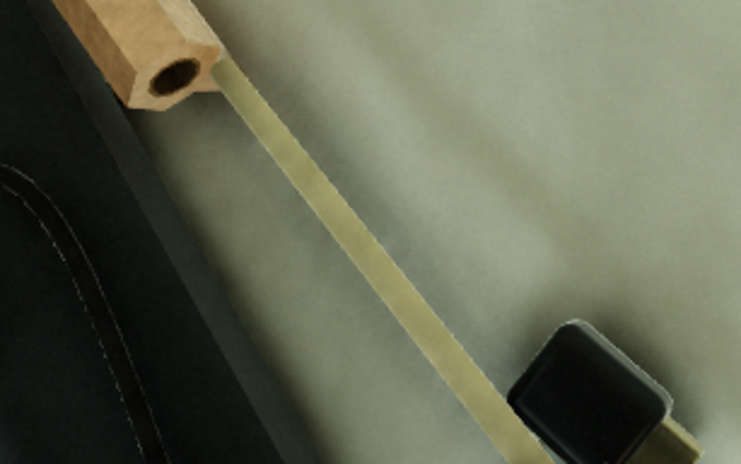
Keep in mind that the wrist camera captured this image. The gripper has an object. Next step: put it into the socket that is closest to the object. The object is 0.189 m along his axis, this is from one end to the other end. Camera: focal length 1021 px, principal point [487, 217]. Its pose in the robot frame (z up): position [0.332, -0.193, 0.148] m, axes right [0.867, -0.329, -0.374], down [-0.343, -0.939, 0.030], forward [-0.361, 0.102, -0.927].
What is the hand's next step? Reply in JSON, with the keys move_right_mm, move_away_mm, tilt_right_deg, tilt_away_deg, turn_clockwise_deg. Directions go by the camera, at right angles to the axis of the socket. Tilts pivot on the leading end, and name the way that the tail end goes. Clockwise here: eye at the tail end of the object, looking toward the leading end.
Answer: {"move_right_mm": -6.6, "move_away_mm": -4.4, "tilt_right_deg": -2, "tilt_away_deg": 6, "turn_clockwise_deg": 0}

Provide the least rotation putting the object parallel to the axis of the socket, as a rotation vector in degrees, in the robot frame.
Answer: [4, 1, -4]

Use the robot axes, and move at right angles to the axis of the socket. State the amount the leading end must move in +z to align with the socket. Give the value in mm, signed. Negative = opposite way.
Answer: +7

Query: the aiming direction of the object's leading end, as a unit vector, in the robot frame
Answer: [-0.40, 0.91, -0.08]

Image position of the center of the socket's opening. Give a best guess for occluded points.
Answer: [174, 77]

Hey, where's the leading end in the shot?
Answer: [221, 68]

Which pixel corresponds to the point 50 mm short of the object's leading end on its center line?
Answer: [408, 306]

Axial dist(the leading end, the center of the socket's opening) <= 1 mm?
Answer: yes

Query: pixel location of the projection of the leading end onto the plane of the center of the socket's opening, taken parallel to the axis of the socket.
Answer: [218, 65]
